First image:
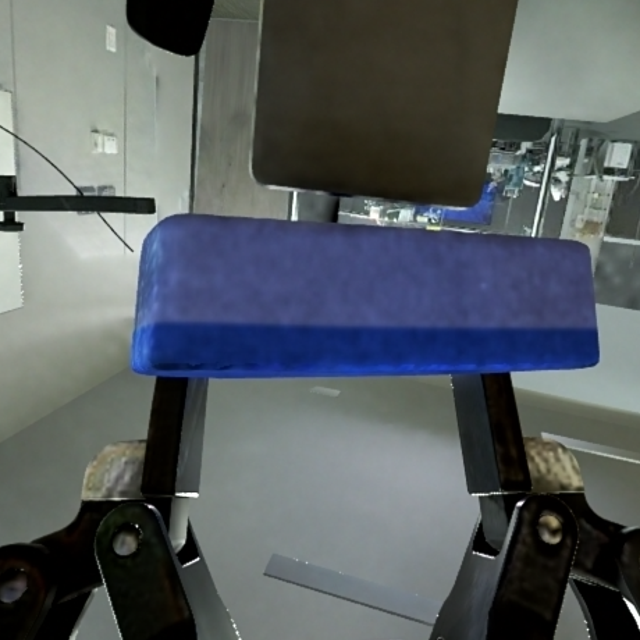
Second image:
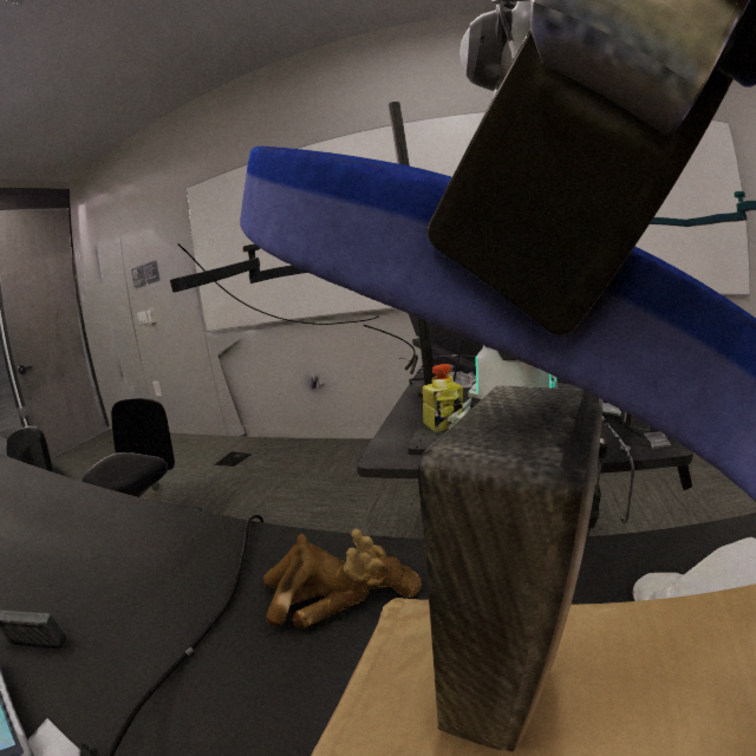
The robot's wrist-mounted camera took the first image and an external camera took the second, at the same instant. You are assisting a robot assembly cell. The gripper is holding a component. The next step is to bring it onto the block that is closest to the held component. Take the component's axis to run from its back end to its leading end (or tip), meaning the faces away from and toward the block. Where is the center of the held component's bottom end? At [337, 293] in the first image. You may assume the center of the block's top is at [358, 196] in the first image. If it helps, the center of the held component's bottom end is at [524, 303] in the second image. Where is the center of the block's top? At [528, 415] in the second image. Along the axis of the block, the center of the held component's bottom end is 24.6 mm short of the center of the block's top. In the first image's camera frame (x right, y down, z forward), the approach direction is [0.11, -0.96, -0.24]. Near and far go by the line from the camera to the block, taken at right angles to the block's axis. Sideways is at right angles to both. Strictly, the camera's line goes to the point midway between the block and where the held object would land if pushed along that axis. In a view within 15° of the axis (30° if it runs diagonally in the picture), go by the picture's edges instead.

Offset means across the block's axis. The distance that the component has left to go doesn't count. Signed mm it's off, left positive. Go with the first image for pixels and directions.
2.1 mm

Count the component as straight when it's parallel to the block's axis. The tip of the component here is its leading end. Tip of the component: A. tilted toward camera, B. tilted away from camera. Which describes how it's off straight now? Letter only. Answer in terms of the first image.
B

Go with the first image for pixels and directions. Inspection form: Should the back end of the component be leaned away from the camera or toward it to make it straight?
The back end should be leaned 26° away from the camera.

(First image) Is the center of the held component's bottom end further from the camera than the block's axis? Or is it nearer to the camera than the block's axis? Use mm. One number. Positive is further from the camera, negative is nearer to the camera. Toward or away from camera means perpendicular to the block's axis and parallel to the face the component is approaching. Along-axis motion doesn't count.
0.3
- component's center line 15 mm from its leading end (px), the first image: [337, 353]
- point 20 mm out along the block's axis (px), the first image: [348, 277]
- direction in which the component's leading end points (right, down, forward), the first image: [0.00, -0.98, 0.21]
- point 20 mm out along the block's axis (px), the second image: [526, 326]
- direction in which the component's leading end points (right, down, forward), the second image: [-0.22, 0.82, 0.53]
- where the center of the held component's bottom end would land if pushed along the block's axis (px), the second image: [528, 412]
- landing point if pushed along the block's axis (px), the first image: [349, 194]
